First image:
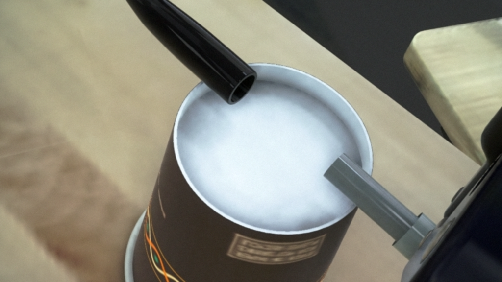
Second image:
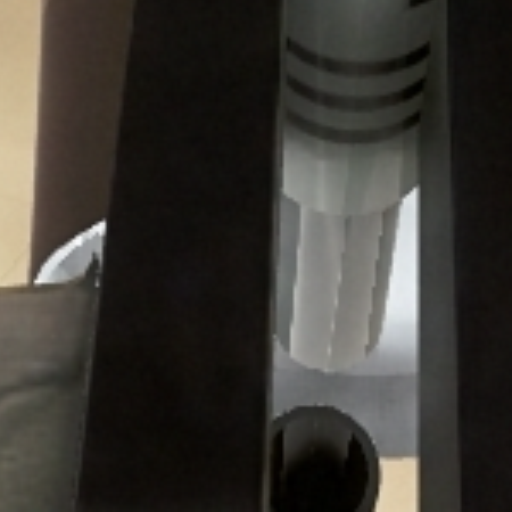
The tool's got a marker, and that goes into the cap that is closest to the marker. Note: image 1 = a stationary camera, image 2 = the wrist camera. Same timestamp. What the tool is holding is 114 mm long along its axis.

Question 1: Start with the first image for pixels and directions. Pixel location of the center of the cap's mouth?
(243, 88)

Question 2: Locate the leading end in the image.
(333, 164)

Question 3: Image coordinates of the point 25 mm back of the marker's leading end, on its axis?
(402, 224)

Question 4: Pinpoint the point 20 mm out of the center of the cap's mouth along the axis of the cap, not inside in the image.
(292, 131)

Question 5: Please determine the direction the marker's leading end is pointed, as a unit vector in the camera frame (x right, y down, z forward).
[-0.72, -0.66, 0.22]

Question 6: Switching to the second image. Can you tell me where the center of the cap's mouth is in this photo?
(315, 471)

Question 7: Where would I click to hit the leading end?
(328, 314)

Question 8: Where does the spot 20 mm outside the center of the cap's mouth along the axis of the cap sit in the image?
(326, 388)

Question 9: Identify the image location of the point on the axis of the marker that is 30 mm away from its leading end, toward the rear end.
(346, 102)

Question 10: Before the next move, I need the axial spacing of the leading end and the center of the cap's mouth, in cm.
3.54 cm

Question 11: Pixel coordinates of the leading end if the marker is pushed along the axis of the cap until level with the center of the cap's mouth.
(307, 474)

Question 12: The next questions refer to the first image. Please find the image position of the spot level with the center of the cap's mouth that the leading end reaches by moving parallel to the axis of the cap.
(244, 87)

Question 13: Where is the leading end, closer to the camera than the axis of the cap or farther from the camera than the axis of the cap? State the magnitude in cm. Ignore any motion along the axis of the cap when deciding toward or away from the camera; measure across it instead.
Farther, 0.02 cm

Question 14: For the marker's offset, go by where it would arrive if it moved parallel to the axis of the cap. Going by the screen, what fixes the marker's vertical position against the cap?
Bring it lower

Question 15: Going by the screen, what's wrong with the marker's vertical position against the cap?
It's high

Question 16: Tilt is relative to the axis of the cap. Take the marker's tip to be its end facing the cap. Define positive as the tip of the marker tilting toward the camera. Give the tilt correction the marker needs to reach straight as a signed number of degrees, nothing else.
-2

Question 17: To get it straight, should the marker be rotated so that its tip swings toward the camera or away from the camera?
Away from the camera
